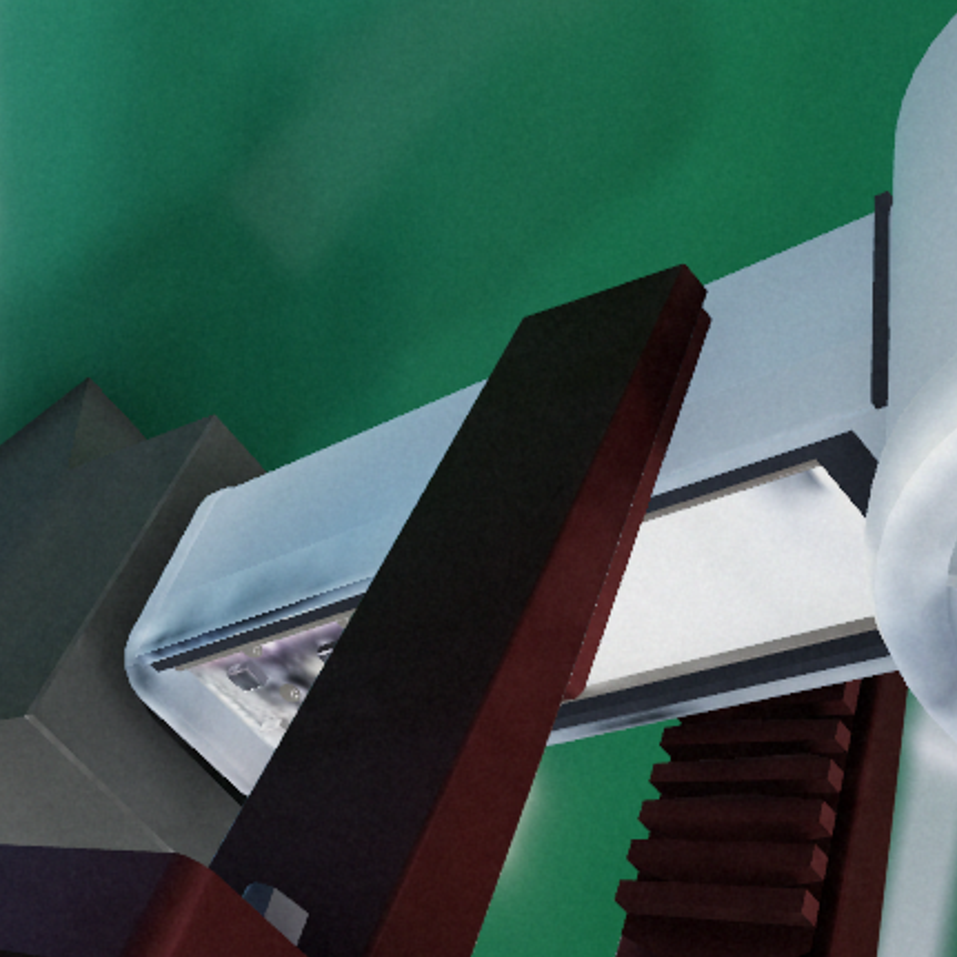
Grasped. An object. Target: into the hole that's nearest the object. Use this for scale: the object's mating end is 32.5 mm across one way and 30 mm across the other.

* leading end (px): (238, 640)
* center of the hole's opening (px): (253, 658)
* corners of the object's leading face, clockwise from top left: (212, 477), (348, 614), (267, 821), (107, 671)
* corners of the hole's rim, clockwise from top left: (235, 494), (363, 633), (274, 839), (123, 688)
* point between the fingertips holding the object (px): (716, 440)
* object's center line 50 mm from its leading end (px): (526, 545)
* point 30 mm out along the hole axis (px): (411, 626)
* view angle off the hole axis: 42°
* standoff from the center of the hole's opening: 4.0 mm
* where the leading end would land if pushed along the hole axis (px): (219, 644)
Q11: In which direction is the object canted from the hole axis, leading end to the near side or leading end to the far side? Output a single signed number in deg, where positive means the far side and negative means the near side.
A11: -1
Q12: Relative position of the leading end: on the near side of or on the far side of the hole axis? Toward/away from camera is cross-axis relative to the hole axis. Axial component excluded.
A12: near side
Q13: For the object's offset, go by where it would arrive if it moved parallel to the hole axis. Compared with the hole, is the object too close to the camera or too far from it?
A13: Too close
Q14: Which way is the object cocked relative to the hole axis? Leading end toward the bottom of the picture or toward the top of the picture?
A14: down
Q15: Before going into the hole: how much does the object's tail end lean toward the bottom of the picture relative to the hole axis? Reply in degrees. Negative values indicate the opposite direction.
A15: -4
